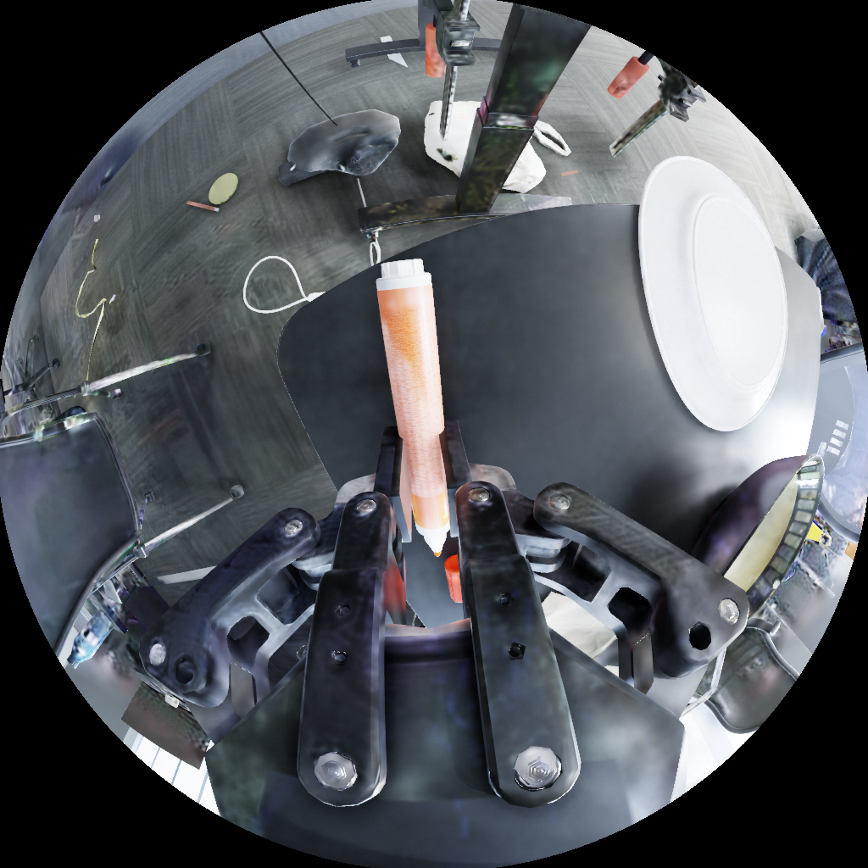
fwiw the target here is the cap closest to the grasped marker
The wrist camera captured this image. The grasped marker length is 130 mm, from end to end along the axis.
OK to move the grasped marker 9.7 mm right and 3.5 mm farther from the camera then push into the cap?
Not yet. Tilt the grasped marker's rear end 14° farther from the camera, pivoting on its leading end. Then make that move, and guide it straight in.
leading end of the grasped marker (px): (437, 556)
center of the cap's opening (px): (457, 563)
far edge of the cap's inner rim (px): (456, 556)
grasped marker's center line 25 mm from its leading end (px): (433, 524)
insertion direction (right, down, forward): [0.10, 0.95, 0.31]
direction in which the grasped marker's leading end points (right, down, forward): [0.09, 0.85, 0.53]
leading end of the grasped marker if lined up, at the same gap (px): (456, 549)
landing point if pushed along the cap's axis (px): (439, 569)
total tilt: 14°
